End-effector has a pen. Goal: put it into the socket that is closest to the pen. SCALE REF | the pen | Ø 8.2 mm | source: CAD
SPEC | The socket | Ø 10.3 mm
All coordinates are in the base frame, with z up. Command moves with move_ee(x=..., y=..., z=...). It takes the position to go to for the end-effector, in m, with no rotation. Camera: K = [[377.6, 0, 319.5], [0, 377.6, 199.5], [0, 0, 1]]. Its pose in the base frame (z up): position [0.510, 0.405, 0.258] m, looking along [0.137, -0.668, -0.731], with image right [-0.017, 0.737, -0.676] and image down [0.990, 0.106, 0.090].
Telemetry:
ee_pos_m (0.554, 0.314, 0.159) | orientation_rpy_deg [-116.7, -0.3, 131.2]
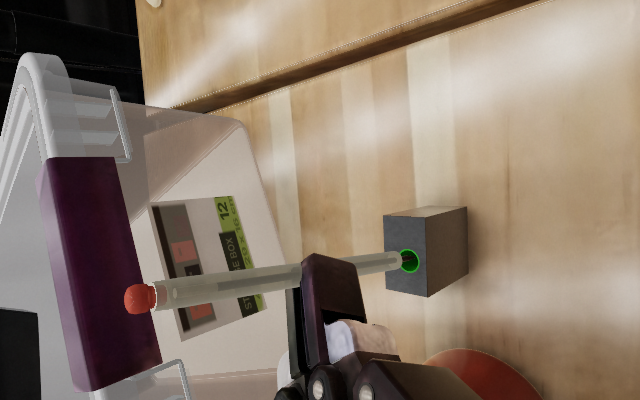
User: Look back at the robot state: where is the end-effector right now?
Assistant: (0.554, 0.314, 0.159)

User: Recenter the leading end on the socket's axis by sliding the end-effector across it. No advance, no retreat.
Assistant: move_ee(x=0.557, y=0.310, z=0.159)

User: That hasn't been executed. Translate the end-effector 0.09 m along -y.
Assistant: move_ee(x=0.554, y=0.224, z=0.159)

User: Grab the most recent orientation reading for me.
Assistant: [-116.7, -0.3, 131.2]
